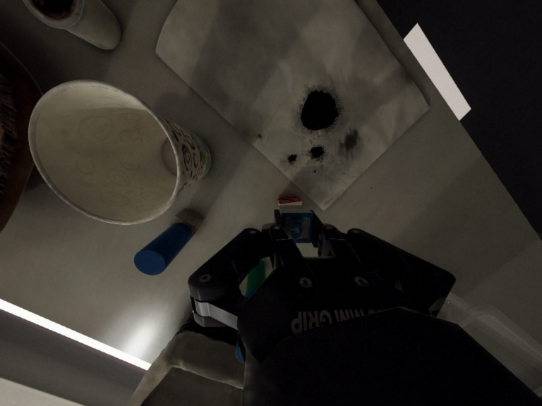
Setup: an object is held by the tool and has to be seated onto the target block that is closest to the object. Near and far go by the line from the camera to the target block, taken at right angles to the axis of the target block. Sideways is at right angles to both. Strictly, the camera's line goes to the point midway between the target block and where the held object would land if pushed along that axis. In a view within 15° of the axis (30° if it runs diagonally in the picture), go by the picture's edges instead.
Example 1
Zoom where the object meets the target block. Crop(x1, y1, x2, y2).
crop(220, 160, 320, 260)
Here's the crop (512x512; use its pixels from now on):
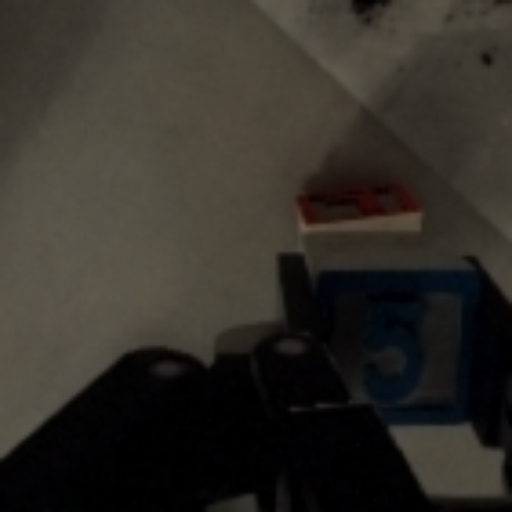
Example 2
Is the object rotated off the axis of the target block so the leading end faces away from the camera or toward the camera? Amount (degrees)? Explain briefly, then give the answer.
Leading end at [366, 299]
20 mm back along its center line: [384, 329]
If it were straight, that would be at [382, 339]
The difference has a component of 8.1 px toward the camera
At about 4.74 px/mm, that's 8.1 / 4.74 = 1.7 mm
Its tail end leans asin(1.7 / 20) = 5° that way, so its leading end points away from the camera
Answer: away, 5 degrees
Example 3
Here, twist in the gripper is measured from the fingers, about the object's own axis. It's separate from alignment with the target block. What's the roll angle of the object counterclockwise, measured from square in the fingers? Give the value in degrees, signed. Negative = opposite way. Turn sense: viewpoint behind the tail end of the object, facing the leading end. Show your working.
Across its leading end, its midline runs from [297, 299] to [433, 299]
Square in the fingers, that would run from [297, 299] to [433, 299]
So it's rolled about 0°
Answer: 0
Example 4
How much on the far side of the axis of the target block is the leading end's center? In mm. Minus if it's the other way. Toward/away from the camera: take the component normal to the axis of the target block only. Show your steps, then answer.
Leading end at [366, 299], target block at [368, 275]
Gap along the axis ≈ 29.8 mm
Pushed straight on, it lands at [346, 253]
Its miss has a component of 29.0 px toward the camera
Scale that way ≈ 3.73 px/mm
Offset = 29.0 / 3.73 = 7.8 mm
Answer: -7.8
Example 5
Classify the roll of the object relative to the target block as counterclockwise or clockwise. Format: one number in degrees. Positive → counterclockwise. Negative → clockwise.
-8
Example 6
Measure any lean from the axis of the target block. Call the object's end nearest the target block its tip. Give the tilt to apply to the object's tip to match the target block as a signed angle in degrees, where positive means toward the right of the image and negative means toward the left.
+3°
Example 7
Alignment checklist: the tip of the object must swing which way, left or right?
right
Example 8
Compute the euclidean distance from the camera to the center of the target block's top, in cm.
21.2 cm
